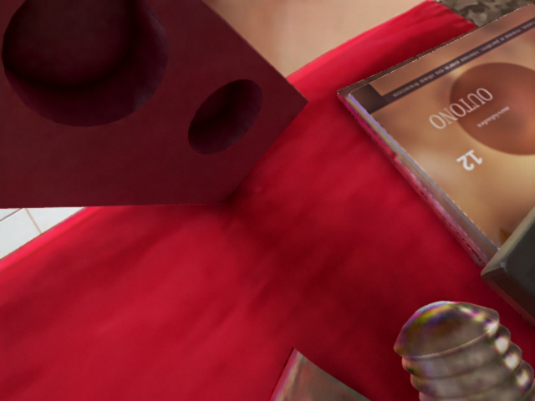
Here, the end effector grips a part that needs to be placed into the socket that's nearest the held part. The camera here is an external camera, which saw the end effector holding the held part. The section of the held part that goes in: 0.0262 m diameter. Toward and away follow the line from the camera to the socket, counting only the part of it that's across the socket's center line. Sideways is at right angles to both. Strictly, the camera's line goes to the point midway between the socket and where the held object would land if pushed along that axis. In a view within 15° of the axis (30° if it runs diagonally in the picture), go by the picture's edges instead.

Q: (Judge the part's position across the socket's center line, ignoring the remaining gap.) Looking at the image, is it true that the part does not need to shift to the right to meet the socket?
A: Yes
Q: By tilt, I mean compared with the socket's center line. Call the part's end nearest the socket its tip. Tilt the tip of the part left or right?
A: Left
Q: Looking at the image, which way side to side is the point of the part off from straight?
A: Right
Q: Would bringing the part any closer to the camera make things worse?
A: No
